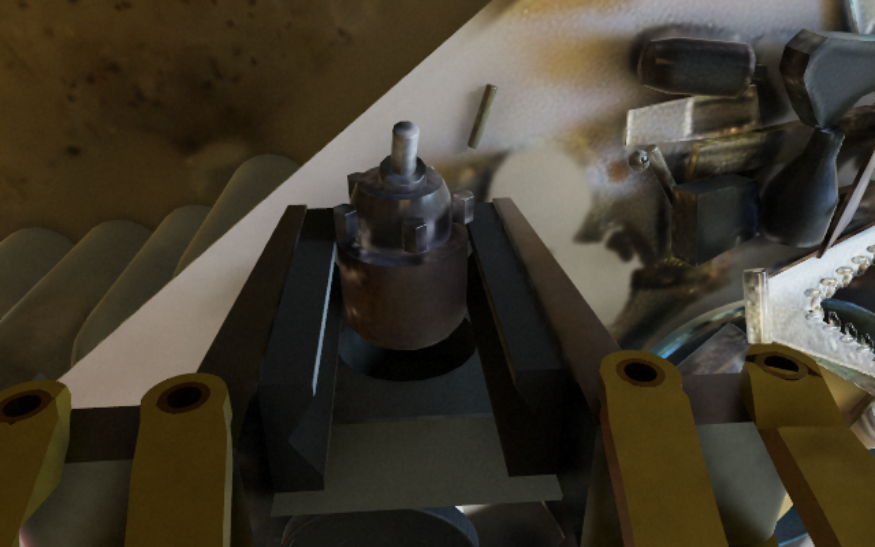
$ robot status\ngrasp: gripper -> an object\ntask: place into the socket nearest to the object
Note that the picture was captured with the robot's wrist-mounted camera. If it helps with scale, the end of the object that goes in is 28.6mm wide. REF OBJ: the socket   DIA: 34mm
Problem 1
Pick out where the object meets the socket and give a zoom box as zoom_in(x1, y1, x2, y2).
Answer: zoom_in(160, 40, 580, 460)
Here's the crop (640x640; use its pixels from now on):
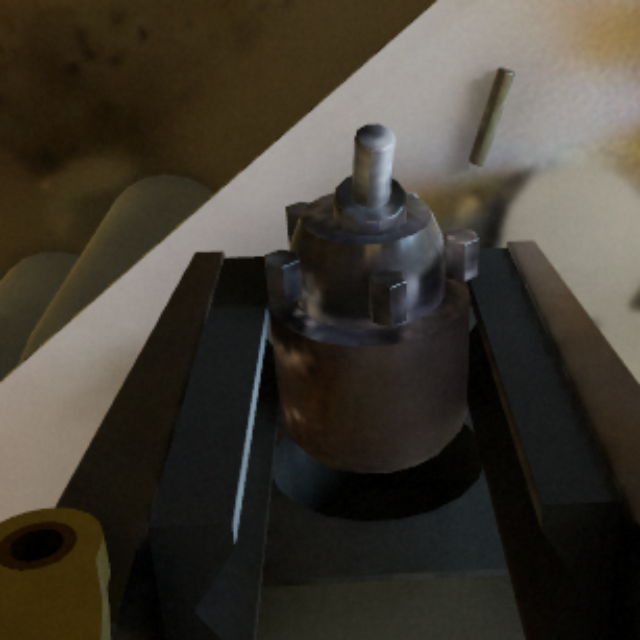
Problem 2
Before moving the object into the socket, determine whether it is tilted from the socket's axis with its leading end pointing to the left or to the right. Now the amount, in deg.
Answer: 0°
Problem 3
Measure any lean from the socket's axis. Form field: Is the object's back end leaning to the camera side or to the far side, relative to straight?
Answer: The back end leans 6° to the camera side.
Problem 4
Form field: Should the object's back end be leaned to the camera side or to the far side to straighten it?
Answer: The back end should be leaned 6° to the far side.
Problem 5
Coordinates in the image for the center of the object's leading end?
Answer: (374, 419)
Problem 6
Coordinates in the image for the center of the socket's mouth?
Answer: (378, 455)
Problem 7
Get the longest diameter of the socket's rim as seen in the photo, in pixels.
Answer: 215 px
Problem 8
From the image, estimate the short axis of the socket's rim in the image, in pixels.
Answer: 118 px
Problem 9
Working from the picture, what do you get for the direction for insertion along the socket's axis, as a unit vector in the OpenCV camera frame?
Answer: [0.02, 0.89, 0.46]
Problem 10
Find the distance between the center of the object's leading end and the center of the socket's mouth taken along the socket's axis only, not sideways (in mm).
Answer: 6.8 mm
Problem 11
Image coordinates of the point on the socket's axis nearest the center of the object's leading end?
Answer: (376, 419)
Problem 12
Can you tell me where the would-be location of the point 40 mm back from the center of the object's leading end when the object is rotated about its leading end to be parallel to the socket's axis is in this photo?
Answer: (362, 171)
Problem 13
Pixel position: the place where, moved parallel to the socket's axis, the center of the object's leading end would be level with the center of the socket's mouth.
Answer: (376, 455)
